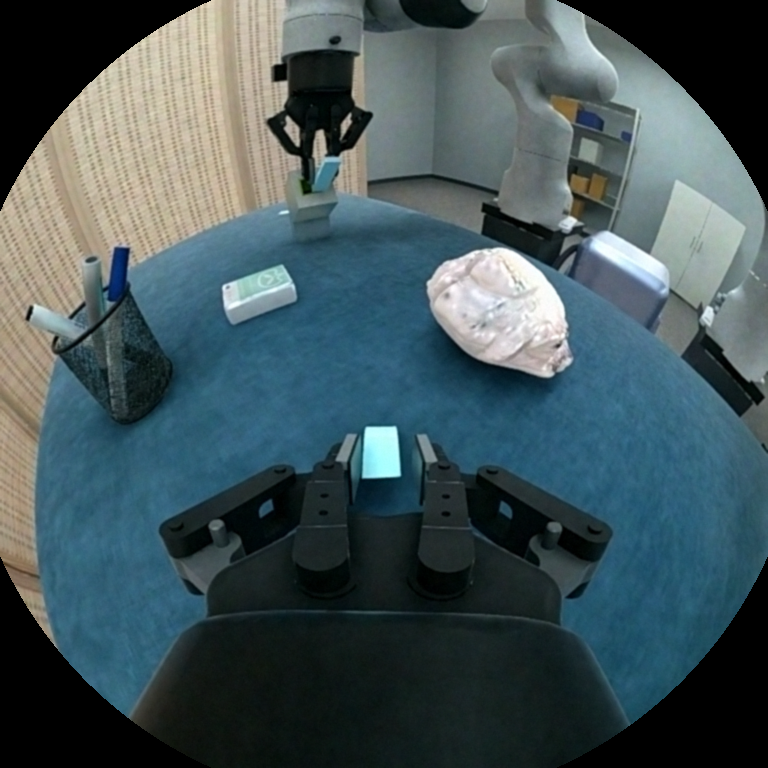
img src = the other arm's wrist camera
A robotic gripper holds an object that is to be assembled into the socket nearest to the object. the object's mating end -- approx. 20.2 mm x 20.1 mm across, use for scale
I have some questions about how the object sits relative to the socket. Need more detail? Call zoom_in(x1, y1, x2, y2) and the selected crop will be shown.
zoom_in(270, 120, 370, 220)
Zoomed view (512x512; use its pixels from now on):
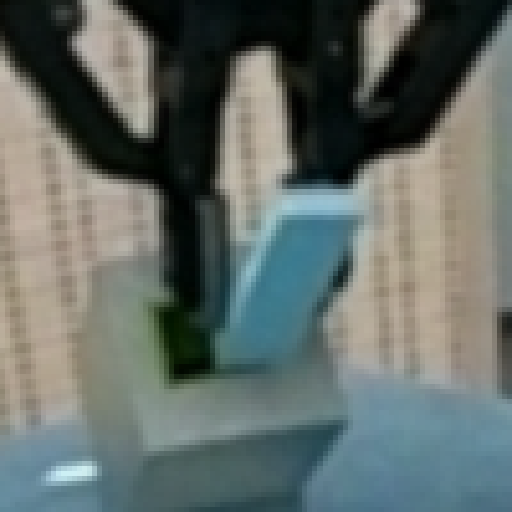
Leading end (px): (249, 336)
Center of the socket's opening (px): (206, 337)
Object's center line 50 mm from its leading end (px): (297, 244)
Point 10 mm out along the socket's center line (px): (213, 320)
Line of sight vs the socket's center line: 29°

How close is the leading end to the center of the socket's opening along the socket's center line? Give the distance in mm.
Can't tell exactly from this far: probably 0 to 13 mm. A closer look would help.
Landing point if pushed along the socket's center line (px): (249, 337)

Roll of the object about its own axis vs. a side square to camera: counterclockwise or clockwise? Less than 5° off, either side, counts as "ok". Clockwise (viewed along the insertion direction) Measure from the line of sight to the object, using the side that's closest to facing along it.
Counterclockwise

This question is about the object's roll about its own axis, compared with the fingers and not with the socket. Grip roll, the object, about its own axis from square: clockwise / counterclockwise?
Clockwise

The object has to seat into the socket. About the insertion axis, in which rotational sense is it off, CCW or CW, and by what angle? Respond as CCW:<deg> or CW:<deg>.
CW:9

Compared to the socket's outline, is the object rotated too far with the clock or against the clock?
with

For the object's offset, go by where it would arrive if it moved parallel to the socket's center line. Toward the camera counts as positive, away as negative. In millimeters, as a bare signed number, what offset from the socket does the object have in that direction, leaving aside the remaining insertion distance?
-4.7

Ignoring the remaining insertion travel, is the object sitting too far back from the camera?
Yes.

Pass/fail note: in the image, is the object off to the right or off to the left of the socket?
Off to the right

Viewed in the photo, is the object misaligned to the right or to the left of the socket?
Right

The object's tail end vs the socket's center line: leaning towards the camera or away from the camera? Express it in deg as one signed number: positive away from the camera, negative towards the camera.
1
